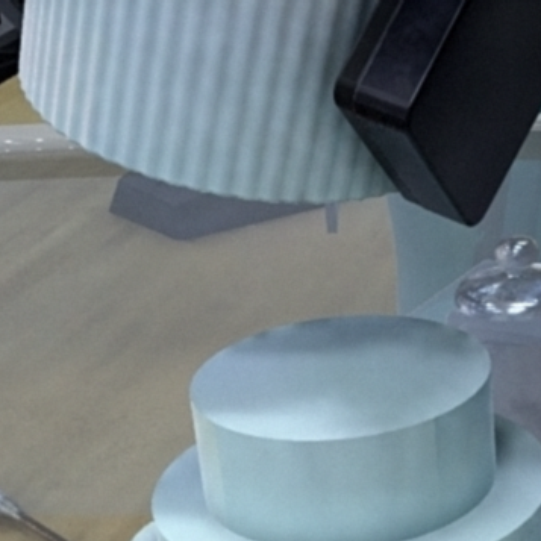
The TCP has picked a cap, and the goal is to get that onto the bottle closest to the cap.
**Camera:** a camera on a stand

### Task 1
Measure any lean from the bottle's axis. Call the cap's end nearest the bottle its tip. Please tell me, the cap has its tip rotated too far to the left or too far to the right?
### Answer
Too far to the left.
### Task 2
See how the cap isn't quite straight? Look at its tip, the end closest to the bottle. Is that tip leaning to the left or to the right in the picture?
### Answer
Left
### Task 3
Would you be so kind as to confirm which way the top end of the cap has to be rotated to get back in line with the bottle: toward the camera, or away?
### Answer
Away
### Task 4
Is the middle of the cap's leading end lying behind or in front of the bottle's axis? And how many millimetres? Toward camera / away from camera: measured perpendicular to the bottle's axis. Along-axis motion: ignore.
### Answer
12.3 mm behind
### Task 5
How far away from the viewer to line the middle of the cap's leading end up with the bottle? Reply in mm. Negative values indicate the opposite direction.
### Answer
-12.3
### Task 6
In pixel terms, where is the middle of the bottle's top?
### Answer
[338, 373]
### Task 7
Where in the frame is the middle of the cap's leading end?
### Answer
[239, 102]
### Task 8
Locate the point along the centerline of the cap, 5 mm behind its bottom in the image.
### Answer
[247, 50]
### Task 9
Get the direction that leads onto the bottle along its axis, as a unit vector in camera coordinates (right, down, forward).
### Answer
[0.12, 0.85, 0.51]
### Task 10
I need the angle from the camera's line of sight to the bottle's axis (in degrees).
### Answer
66
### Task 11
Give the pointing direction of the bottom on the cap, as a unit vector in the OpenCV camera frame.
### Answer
[-0.15, 0.77, 0.62]
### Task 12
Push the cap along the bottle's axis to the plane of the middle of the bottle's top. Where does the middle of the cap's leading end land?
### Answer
[266, 331]
